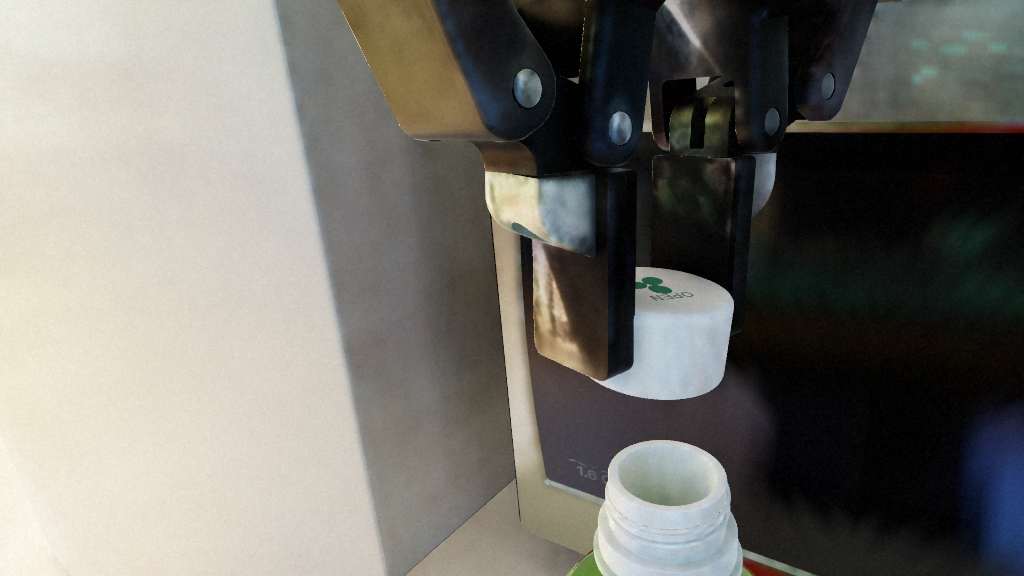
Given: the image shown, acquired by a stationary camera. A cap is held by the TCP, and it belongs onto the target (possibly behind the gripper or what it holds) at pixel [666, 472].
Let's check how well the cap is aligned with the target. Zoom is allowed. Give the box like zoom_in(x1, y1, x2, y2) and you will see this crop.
zoom_in(500, 210, 810, 520)
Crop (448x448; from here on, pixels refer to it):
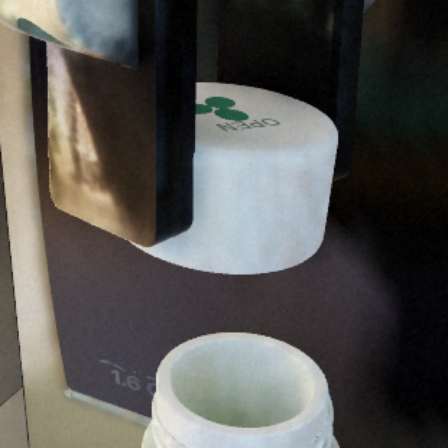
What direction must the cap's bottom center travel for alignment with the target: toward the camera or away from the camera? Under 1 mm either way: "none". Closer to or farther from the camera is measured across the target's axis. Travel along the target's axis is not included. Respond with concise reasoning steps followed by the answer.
Bottom at [213, 225], target at [240, 379]
Gap along the axis ≈ 23.5 mm
Pushed straight on, it lands at [215, 361]
Its miss has a component of 16.7 px away from the camera
Scale that way ≈ 4.08 px/mm
Offset = 16.7 / 4.08 = 4.1 mm
So: toward
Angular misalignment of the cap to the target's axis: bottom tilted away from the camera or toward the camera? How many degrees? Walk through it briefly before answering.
If it were straight, the cap would be seen about 62° from end-on
It's seen about 64° from end-on
Its upper end leans 64 - 62 = 2° away from the camera, so its bottom points toward the camera
So: toward, 2°
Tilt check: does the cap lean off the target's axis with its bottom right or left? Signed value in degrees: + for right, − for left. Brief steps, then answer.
Bottom at [213, 225]
10 mm back along its center line: [221, 162]
If it were straight, that would be at [213, 162]
The difference has a component of 8.0 px right
At about 7.27 px/mm, that's 8.0 / 7.27 = 1.1 mm
Its upper end leans asin(1.1 / 10) = 6° that way, so its bottom points left
So: -6
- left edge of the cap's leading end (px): [110, 213]
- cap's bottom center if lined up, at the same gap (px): [240, 240]
